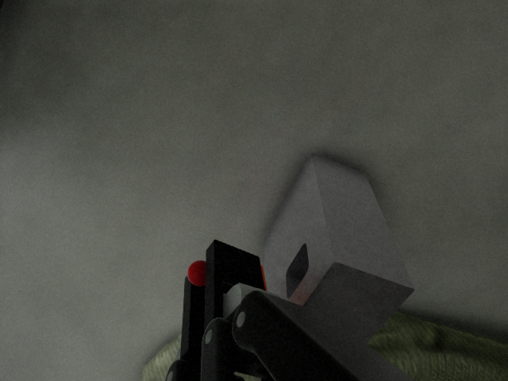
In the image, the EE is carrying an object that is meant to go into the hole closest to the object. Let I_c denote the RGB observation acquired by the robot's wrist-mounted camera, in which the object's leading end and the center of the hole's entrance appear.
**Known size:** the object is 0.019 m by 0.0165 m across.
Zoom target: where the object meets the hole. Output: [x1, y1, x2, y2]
[140, 191, 330, 381]
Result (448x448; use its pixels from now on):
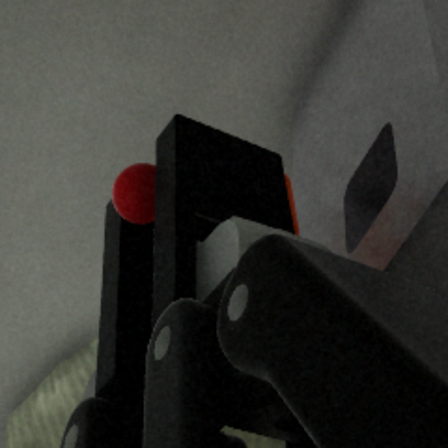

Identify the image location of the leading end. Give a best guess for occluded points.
(272, 236)

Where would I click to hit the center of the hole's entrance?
(369, 187)

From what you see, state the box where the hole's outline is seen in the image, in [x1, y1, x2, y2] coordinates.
[343, 115, 399, 262]

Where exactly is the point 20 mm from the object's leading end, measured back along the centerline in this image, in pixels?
(173, 203)

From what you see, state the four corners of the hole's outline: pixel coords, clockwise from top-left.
(390, 115), (399, 183), (346, 262), (343, 190)

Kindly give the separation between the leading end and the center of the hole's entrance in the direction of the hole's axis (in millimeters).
12

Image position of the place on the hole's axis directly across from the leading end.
(307, 166)

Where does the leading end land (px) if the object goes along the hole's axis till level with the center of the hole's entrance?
(332, 256)

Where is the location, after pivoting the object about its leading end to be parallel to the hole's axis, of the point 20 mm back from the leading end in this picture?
(166, 202)

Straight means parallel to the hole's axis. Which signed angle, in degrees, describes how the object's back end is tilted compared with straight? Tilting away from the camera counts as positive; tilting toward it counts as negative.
-13.5°

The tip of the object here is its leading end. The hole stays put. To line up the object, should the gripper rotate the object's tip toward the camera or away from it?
Rotate the tip 13.5° toward the camera.

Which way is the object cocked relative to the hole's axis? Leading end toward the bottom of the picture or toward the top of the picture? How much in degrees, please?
1.3° down

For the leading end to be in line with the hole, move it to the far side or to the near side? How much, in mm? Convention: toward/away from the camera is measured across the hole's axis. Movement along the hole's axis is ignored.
8 mm to the near side

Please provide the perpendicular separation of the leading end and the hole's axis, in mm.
16
